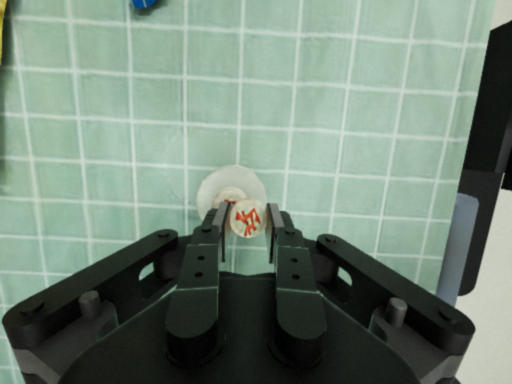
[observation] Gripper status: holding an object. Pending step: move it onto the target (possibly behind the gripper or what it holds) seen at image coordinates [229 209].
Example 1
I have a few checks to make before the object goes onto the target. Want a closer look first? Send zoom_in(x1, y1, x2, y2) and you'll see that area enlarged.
zoom_in(170, 150, 290, 270)
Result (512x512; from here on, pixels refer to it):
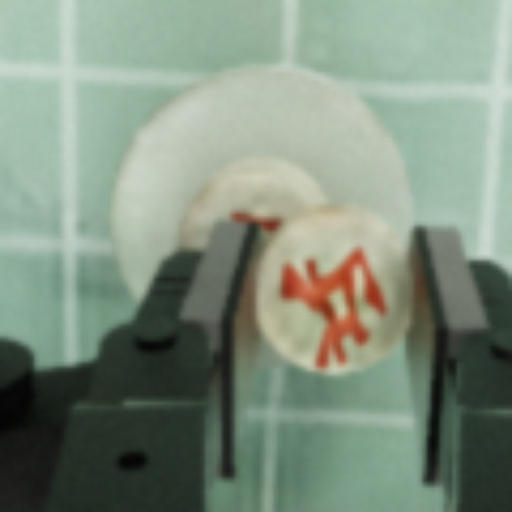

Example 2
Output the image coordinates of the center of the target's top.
(253, 251)

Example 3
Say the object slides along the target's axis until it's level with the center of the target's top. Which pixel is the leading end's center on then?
(335, 274)

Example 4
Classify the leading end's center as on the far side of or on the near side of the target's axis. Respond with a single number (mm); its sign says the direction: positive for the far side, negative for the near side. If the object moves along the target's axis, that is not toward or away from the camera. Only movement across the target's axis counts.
0.6

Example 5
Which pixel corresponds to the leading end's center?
(334, 279)

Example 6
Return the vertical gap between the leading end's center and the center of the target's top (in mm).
2.6 mm

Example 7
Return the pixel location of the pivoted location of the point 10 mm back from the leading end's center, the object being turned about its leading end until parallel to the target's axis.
(333, 298)

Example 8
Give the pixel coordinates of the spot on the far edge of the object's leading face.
(316, 352)

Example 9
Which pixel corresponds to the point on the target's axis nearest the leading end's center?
(251, 256)

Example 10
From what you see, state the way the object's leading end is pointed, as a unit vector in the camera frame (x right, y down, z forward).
[-0.03, -0.16, 0.99]
